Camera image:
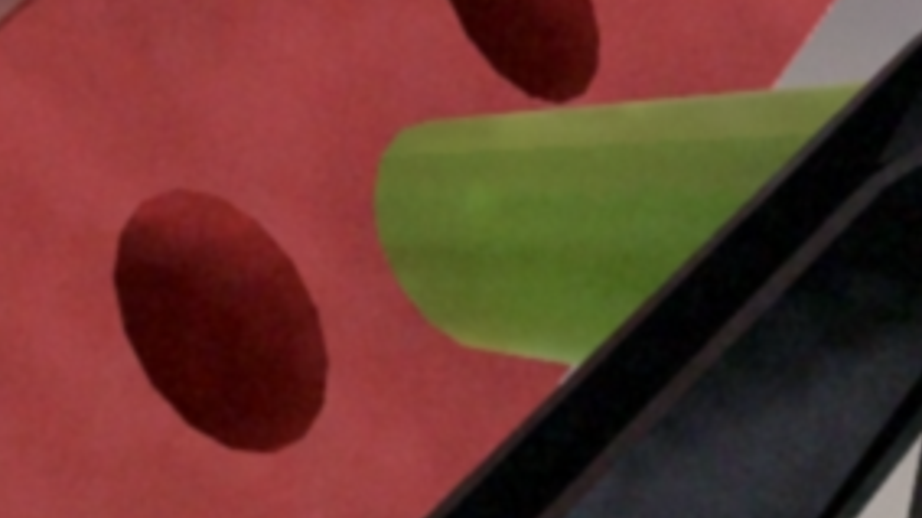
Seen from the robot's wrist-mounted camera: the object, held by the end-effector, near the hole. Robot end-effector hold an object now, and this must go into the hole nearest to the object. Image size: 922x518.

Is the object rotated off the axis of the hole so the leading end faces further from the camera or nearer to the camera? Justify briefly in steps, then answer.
Leading end at [439, 235]
20 mm back along its center line: [607, 243]
If it were straight, that would be at [644, 164]
The difference has a component of 51.2 px nearer to the camera
At about 12.92 px/mm, that's 51.2 / 12.92 = 4.0 mm
Its tail end leans asin(4.0 / 20) = 12° that way, so its leading end points further from the camera
Final answer: further
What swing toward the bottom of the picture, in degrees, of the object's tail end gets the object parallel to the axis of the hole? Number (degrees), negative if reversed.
-10
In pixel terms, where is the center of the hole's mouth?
[224, 320]
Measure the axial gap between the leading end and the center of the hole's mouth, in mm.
26.4 mm
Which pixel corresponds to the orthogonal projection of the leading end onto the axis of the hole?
[440, 247]
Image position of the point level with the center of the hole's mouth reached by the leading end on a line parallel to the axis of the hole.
[224, 310]
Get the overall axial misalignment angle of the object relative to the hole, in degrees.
15°
